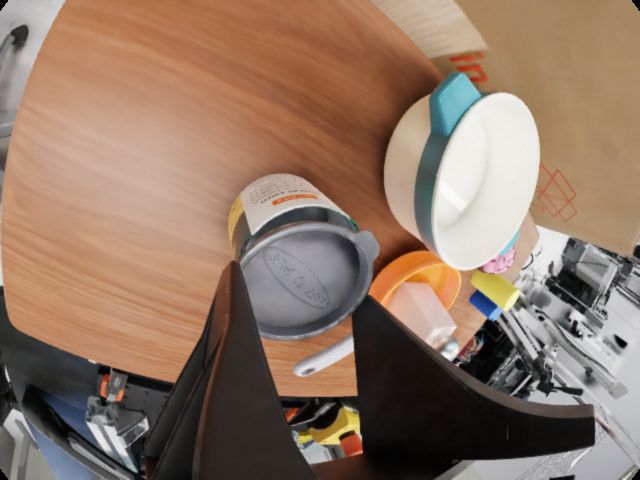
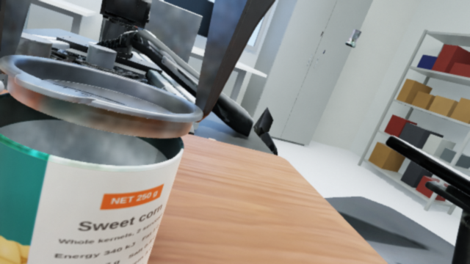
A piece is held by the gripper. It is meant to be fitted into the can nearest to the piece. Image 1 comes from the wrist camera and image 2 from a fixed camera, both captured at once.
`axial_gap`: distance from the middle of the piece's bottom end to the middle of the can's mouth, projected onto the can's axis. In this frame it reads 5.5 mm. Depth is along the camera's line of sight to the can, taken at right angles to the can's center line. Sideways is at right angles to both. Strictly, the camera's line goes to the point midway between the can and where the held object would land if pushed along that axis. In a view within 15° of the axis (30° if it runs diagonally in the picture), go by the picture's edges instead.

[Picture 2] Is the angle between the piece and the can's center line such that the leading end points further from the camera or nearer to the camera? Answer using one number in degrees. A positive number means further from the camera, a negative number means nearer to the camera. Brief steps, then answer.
If it were straight, the piece would be seen about 73° from end-on
It's seen about 77° from end-on
Its rear end leans 77 - 73 = 4° further from the camera, so its leading end points nearer to the camera
So: -4
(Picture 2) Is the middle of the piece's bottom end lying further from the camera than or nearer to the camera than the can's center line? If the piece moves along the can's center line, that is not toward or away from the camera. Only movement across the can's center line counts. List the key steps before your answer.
Picture 2: leading end at (109, 107), can at (97, 122)
Picture 1: leading end at (299, 280), can at (304, 269)
Let g be the gap along the axis, d the offset away from picture 2's camera, and s the offset to the right in picture 2
s ≈ 2.7 mm
In picture 2 it looks 6.2 mm out along the axis: 0.94 g + 0.34 d = 6.2
In picture 1 it looks -4.2 mm across the axis (right is positive): -0.8 d - 0.6 s = -4.2
Solving: g = 5.4 mm, d = 3.2 mm
So: Further
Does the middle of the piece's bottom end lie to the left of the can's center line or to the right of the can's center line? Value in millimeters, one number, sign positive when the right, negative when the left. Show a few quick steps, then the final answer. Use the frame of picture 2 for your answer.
Leading end at (109, 107), can at (97, 122)
Gap along the axis ≈ 5.5 mm
Pushed straight in, it lands at (105, 121)
Its miss has a component of 8.3 px to the right
Scale that way ≈ 3.04 px/mm
Offset = 8.3 / 3.04 = 2.7 mm
So: +2.7
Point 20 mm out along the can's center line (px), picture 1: (319, 295)
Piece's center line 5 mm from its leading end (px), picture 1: (302, 287)
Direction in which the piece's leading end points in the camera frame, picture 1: [-0.31, -0.51, 0.80]
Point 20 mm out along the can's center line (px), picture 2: (110, 68)
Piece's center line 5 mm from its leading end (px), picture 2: (112, 94)
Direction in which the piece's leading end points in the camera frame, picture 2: [-0.32, 0.93, 0.18]
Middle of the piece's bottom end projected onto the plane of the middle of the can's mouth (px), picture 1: (296, 273)
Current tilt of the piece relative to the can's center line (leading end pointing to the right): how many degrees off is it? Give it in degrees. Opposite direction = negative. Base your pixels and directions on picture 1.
+4
